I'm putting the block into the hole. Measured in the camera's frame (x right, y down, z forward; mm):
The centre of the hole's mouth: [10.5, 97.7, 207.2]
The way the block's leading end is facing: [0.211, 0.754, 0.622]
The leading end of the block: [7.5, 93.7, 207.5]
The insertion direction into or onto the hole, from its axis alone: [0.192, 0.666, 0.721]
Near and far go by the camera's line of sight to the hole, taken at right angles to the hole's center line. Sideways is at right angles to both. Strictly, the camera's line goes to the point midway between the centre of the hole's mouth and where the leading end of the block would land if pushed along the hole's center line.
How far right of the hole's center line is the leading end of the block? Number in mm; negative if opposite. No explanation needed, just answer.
-1
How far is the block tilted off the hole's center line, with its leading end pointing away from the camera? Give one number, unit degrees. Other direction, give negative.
-7
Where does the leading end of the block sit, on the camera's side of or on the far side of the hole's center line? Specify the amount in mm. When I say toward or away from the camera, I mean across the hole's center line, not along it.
4 mm to the far side
